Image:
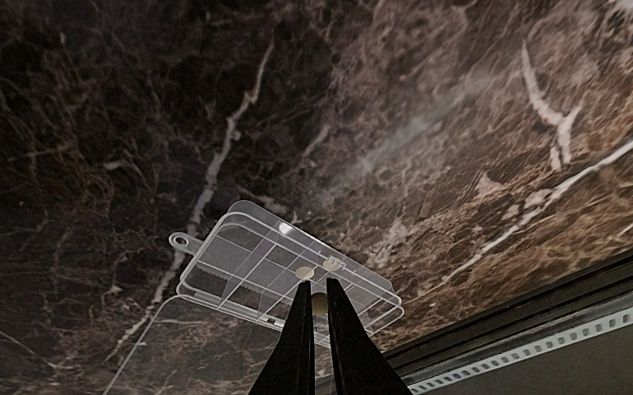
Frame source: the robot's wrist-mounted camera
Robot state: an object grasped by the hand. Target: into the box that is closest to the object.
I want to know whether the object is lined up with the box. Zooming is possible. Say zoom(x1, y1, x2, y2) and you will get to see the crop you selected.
zoom(260, 220, 390, 350)
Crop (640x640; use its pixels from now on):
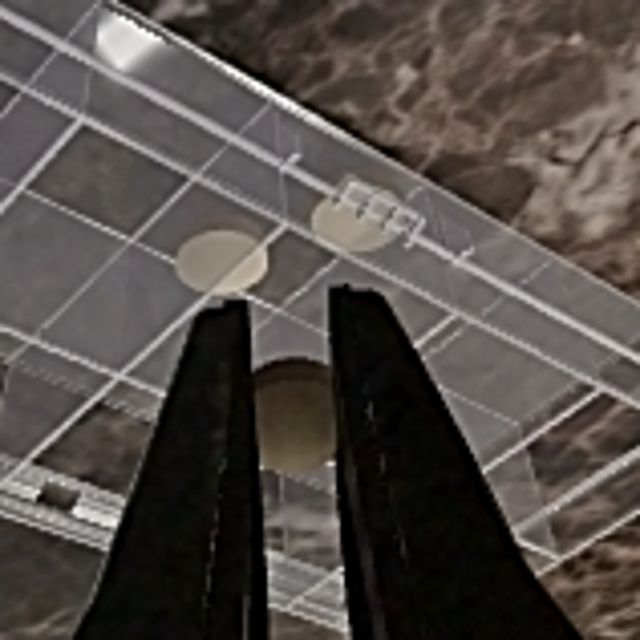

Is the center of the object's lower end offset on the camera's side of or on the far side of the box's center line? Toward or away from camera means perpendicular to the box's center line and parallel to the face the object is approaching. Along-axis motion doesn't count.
Camera's side

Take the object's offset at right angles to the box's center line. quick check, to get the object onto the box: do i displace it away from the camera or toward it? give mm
away from the camera, 4 mm

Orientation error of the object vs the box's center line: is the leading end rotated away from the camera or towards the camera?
Away

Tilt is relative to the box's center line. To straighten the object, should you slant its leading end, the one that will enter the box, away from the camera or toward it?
toward
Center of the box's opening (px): (287, 344)
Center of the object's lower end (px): (291, 392)
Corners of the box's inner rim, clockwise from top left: (123, 376), (288, 226), (454, 312), (286, 443)
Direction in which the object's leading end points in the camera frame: [-0.04, -0.30, 0.95]
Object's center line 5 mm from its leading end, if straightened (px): (295, 440)
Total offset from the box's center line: 4 mm
